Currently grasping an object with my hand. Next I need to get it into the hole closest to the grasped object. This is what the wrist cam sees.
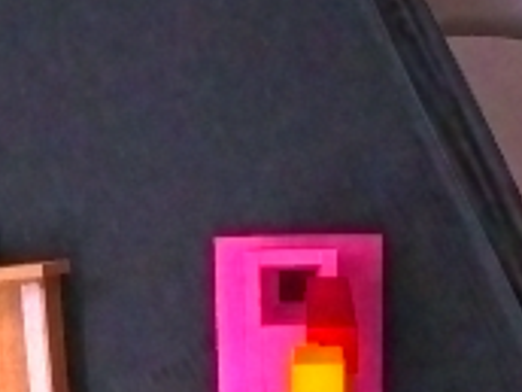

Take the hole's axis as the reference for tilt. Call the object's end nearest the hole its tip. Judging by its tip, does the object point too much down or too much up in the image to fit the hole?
up

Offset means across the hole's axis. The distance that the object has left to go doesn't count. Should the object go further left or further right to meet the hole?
left

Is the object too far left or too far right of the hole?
right
